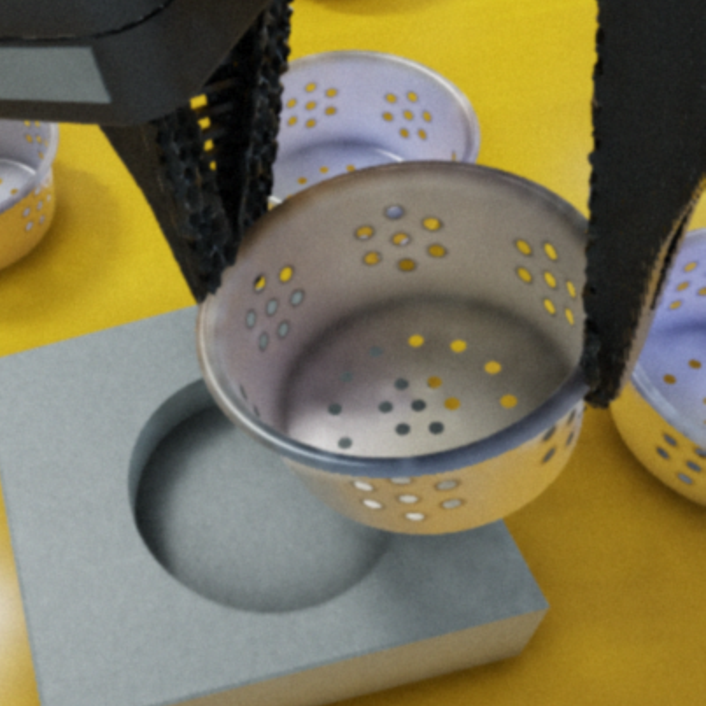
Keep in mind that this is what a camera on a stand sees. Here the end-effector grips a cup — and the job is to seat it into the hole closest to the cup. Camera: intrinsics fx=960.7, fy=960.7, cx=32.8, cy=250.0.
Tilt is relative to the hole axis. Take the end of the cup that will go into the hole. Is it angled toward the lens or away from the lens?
Toward the lens

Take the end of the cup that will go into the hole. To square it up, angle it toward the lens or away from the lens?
Away from the lens

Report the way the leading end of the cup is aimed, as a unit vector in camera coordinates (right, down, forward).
[0.41, 0.67, 0.62]

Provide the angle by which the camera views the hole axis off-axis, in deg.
25.3

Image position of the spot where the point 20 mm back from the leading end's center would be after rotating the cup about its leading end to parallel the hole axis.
[430, 355]

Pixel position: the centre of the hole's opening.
[258, 480]

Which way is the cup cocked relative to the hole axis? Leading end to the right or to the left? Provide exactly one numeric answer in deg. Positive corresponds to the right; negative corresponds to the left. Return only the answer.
+15.0

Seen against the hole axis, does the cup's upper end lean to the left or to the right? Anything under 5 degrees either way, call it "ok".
left

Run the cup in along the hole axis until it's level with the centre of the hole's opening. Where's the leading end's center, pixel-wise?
[402, 477]

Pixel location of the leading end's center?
[418, 406]

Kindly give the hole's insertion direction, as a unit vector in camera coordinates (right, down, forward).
[0.19, 0.62, 0.76]

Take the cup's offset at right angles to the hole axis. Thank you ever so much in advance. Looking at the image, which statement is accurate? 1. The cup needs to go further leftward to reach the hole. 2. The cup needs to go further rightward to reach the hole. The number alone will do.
1

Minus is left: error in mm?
32.4 mm

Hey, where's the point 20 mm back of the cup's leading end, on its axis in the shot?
[402, 349]
